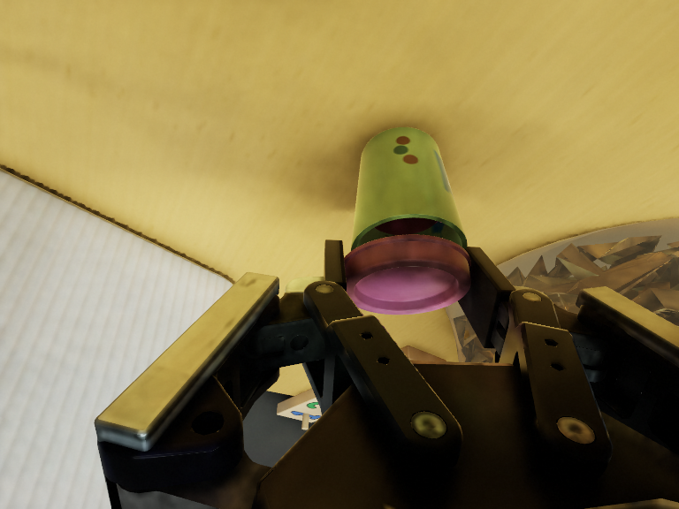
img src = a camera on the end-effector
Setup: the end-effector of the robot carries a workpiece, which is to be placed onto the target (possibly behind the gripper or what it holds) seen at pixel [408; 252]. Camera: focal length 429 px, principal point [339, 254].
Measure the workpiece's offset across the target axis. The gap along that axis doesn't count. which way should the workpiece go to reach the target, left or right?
right
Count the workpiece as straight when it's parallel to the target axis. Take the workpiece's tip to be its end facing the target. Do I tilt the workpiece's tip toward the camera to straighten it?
No.
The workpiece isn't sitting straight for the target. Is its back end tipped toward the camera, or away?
Away
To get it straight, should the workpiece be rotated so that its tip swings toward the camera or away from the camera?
Away from the camera
